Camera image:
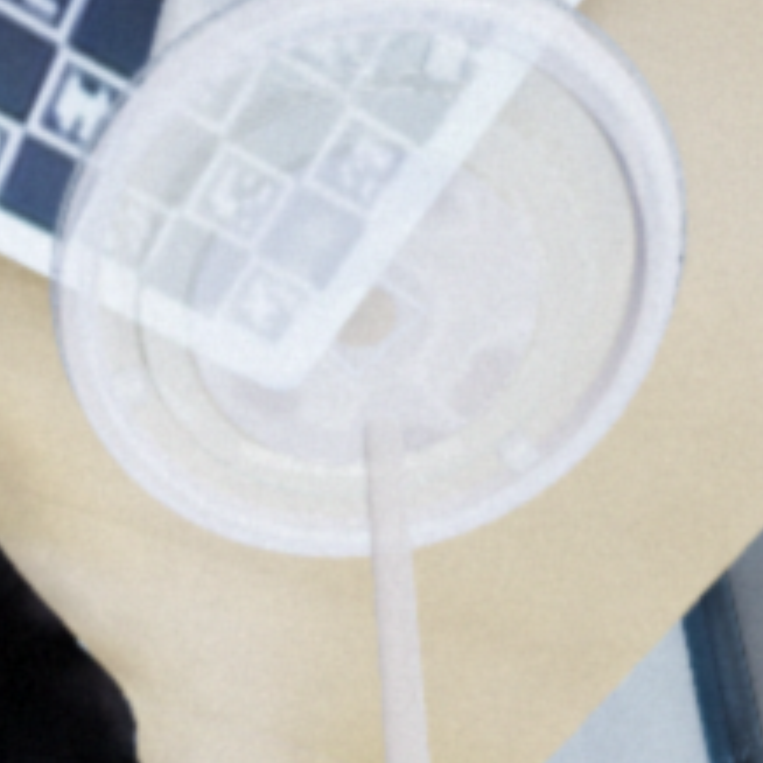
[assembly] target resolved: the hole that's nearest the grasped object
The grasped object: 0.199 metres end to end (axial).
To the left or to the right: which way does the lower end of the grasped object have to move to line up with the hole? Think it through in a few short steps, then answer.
Leading end at x=381, y=429, hole at x=354, y=326
Gap along the axis ≈ 22.6 mm
Pushed straight in, it lands at x=373, y=335
Its miss has a component of 18.0 px to the right
Scale that way ≈ 6.21 px/mm
Offset = 18.0 / 6.21 = 2.9 mm
=> Left

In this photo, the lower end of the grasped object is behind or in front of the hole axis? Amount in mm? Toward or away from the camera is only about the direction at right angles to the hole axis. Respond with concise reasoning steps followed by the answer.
Leading end at x=381, y=429, hole at x=354, y=326
Gap along the axis ≈ 22.6 mm
Pushed straight in, it lands at x=373, y=335
Its miss has a component of 12.0 px away from the viewer
Scale that way ≈ 5.46 px/mm
Offset = 12.0 / 5.46 = 2.2 mm
=> 2.2 mm behind

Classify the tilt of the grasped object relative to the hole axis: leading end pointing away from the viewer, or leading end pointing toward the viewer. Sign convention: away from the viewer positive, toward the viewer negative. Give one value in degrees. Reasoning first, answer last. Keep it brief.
Leading end at x=381, y=429
50 mm back along its center line: x=399, y=666
If it were straight, that would be at x=402, y=669
The difference has a component of 3.1 px toward the viewer
At about 4.93 px/mm, that's 3.1 / 4.93 = 0.6 mm
Its back end leans asin(0.6 / 50) = 1° that way, so its leading end points away from the viewer
=> +1
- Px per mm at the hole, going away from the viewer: 5.5
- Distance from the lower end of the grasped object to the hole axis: 3.6 mm
